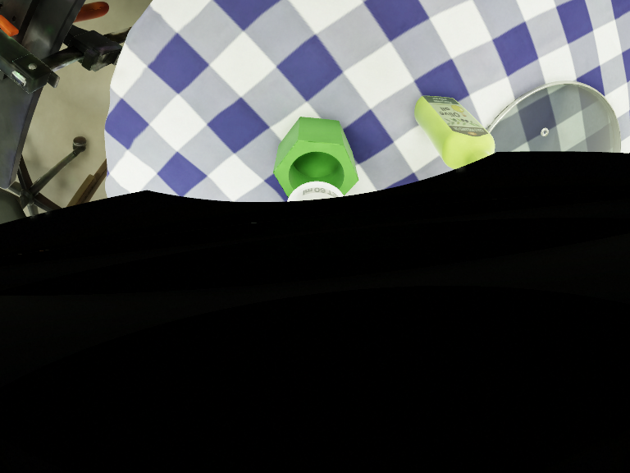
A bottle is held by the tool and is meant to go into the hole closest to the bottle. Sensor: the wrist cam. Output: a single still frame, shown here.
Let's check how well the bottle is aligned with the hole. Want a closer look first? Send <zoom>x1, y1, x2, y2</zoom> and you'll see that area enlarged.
<zoom>240, 130, 390, 280</zoom>
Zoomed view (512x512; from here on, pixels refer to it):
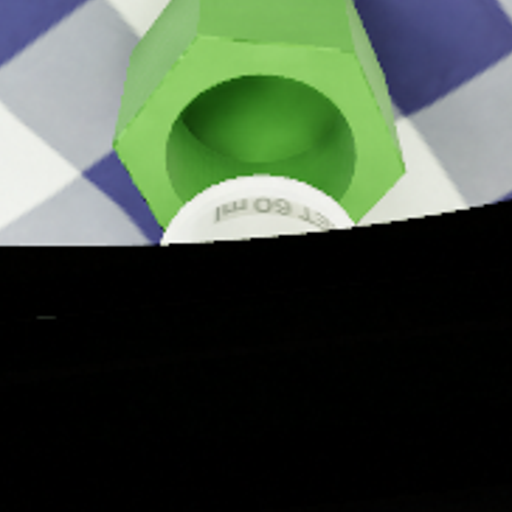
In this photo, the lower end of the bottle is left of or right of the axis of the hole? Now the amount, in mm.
0 mm
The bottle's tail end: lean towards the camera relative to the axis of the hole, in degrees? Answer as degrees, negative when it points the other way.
13
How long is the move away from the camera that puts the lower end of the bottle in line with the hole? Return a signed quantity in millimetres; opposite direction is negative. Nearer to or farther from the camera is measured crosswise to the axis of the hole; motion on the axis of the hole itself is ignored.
-5
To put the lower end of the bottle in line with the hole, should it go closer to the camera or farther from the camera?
Closer
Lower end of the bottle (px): [261, 274]
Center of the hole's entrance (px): [260, 159]
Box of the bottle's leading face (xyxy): [156, 175, 366, 365]
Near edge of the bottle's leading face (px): [259, 174]
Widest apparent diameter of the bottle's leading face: 211 px
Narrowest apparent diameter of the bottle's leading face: 190 px
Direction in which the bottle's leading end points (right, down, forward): [-0.01, -0.49, 0.87]
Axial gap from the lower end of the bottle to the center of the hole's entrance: 39 mm
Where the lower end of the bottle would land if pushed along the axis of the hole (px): [259, 176]
